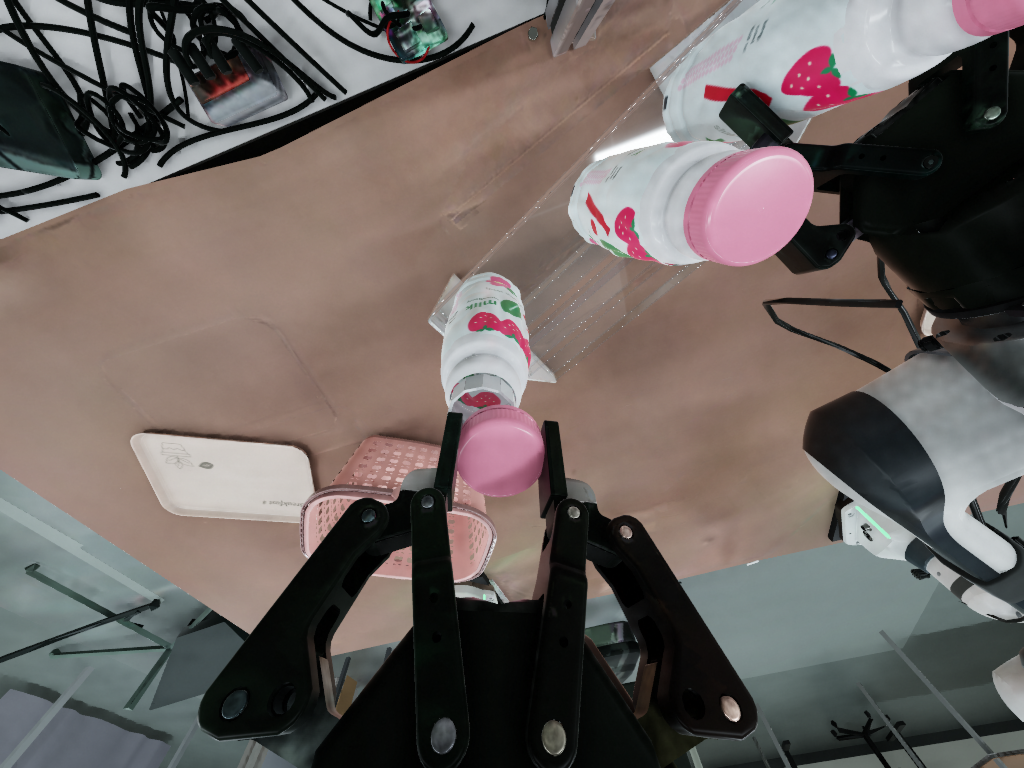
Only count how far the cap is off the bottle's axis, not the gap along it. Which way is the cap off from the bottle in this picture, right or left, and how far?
Right, 9.0 mm
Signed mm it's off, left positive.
-9.0 mm
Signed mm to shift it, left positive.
9.0 mm
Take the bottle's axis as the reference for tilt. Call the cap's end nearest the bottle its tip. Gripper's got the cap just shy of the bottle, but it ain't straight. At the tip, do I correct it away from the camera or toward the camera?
Toward
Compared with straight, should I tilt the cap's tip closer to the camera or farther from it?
Closer to the camera.
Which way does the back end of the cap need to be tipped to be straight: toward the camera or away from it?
The back end needs to be tipped away from the camera.
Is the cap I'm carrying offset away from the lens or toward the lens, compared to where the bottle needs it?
It's offset away from the lens.
